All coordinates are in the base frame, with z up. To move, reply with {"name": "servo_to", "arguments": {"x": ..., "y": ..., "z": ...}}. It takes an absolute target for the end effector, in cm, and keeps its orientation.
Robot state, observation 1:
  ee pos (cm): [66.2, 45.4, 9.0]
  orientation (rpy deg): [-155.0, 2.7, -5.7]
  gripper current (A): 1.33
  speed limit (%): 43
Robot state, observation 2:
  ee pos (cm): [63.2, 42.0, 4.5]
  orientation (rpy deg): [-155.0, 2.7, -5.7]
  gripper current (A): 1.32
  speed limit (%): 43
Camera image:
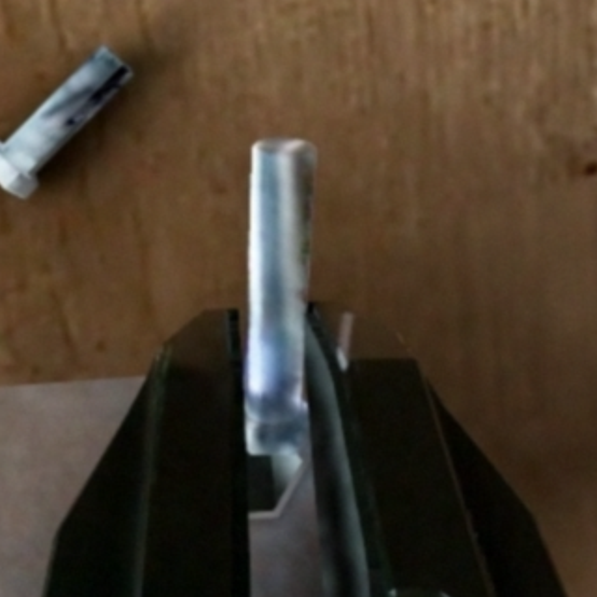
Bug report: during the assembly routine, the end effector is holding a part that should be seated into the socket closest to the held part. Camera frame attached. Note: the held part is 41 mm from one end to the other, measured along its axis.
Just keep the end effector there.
{"name": "servo_to", "arguments": {"x": 63.2, "y": 42.0, "z": 4.5}}
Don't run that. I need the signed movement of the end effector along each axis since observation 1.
[-3.0, -3.4, -4.5]
